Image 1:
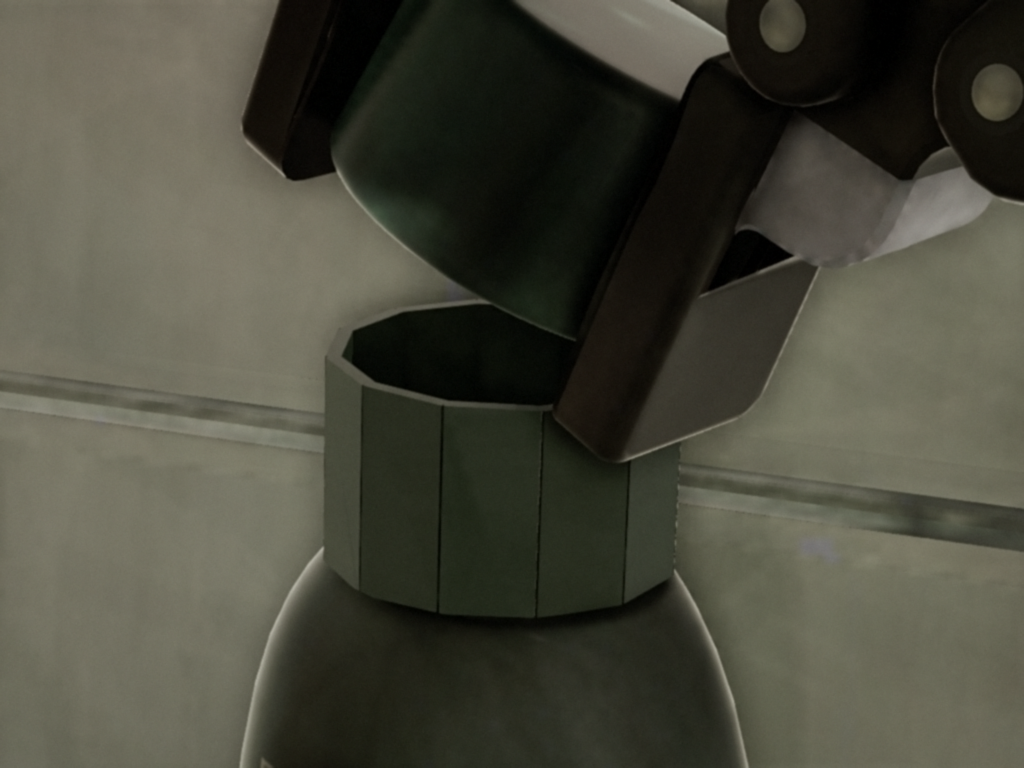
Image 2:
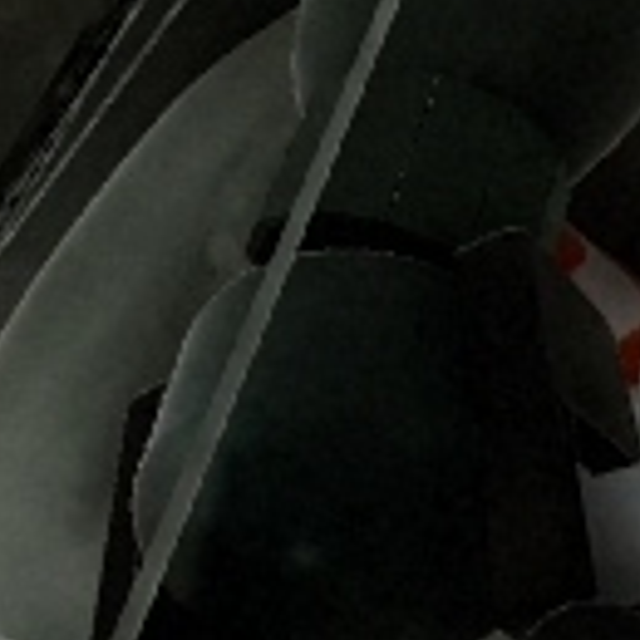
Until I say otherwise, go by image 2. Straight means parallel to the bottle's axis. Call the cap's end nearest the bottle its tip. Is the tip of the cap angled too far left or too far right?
Too far left

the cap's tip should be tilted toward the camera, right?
yes

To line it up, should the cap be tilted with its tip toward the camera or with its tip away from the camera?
Tilt it 26° with its tip toward the camera.

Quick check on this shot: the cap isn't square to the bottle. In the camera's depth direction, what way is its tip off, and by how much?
Away from the camera, 26°
